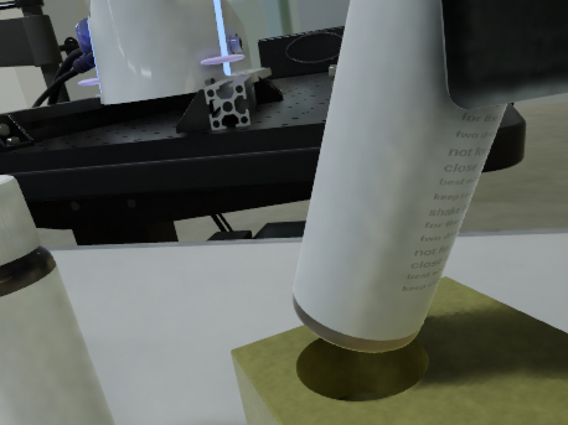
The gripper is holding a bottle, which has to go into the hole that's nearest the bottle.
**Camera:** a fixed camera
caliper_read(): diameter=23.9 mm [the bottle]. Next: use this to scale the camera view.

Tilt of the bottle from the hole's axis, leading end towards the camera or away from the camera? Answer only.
away
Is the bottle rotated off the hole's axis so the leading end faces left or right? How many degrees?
left, 18.0 degrees
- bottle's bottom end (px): (353, 315)
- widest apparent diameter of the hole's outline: 133 px
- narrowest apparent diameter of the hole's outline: 74 px
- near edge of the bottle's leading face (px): (355, 355)
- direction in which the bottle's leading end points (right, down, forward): [-0.16, 0.83, 0.53]
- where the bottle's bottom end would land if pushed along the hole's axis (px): (358, 359)
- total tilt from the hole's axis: 19.0 degrees
